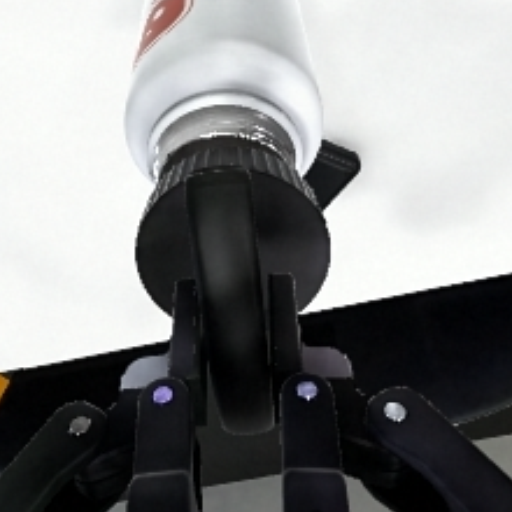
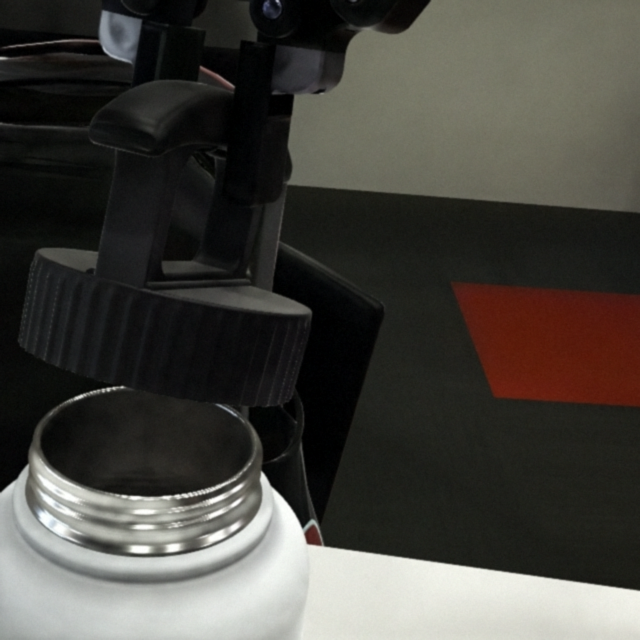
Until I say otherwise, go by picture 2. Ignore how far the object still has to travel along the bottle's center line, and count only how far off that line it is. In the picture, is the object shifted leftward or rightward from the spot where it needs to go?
It's shifted rightward.
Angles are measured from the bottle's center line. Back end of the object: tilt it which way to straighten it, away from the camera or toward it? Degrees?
Toward the camera, 17°
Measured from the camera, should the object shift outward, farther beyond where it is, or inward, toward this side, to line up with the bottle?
Outward
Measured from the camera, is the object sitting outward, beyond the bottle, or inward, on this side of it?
Inward
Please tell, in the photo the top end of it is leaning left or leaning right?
right
